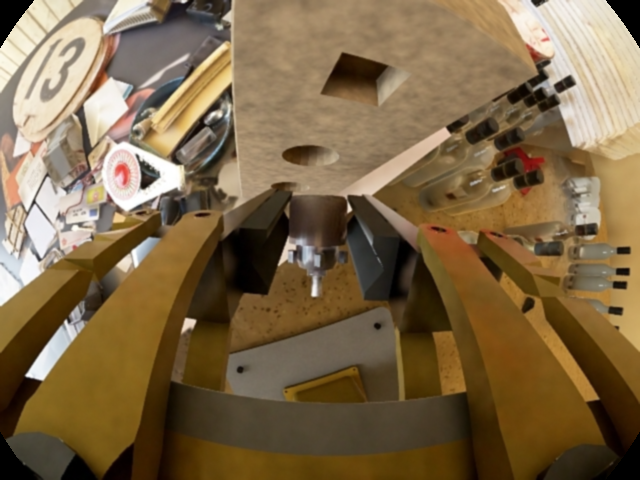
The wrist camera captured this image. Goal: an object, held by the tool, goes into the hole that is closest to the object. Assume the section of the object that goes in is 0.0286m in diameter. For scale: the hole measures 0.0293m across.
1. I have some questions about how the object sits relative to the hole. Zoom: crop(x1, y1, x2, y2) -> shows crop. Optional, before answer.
crop(160, 60, 440, 340)
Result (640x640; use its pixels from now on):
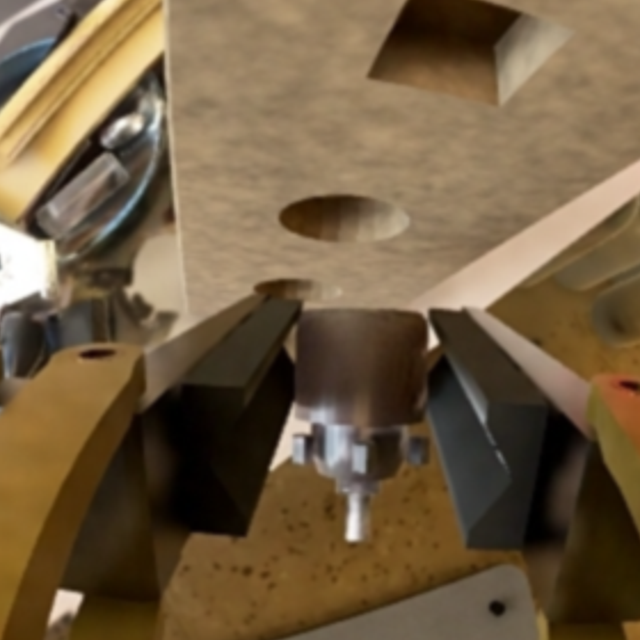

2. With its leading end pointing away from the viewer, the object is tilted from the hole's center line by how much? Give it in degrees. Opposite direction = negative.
-9

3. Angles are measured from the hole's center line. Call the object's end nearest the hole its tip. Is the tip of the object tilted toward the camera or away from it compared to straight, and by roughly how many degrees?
Toward the camera, 9°

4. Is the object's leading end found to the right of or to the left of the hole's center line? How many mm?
right, 4.9 mm

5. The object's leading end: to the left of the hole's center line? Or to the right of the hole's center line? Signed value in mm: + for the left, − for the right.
-4.9

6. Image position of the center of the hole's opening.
(343, 221)

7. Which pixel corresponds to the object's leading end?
(363, 312)

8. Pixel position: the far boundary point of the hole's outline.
(344, 242)

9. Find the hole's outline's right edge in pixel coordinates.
(409, 223)

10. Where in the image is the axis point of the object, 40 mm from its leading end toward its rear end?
(358, 492)

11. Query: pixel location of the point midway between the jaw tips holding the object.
(363, 347)

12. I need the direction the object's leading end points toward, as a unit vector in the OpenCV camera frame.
[0.02, -0.99, -0.10]

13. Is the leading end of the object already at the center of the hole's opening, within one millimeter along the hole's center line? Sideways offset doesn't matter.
no

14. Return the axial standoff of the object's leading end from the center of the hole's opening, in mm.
21.4 mm

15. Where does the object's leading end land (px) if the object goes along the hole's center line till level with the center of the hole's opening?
(365, 221)

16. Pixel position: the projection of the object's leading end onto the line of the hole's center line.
(340, 312)

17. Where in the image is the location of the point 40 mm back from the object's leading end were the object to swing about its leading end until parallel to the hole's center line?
(358, 497)

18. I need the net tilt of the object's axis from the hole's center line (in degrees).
9 degrees
